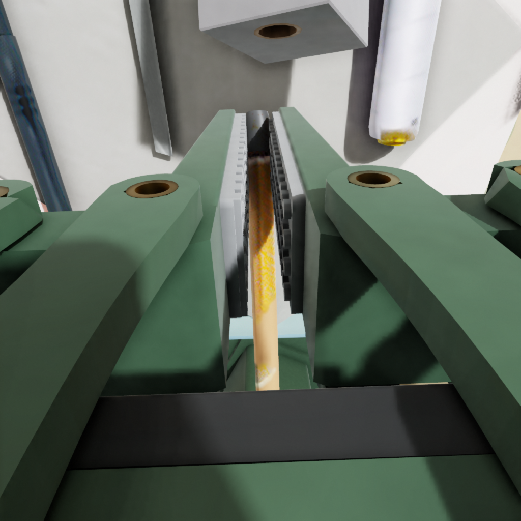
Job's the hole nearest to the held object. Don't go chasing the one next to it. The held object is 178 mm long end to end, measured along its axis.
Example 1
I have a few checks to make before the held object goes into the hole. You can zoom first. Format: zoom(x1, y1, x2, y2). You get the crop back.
zoom(170, 0, 460, 290)
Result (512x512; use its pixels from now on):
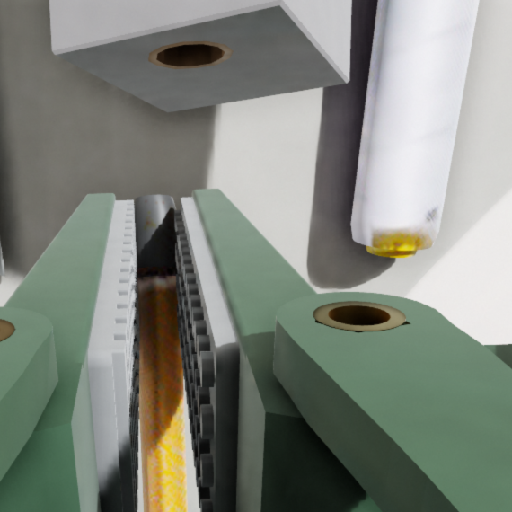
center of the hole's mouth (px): [190, 55]
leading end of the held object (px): [153, 197]
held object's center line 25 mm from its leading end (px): [159, 347]
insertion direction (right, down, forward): [-0.02, -0.98, -0.21]
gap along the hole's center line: 22.4 mm
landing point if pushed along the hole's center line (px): [149, 51]

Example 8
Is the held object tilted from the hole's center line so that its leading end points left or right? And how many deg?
1° left

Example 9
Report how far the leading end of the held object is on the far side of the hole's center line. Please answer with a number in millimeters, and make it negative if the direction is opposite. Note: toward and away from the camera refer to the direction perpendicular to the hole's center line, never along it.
-2.6

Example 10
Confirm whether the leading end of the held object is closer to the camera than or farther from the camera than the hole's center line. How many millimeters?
2.6 mm closer

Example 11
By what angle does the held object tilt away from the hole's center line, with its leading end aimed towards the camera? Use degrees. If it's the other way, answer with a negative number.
-1

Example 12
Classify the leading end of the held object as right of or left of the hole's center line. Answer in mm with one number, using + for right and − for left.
-6.6
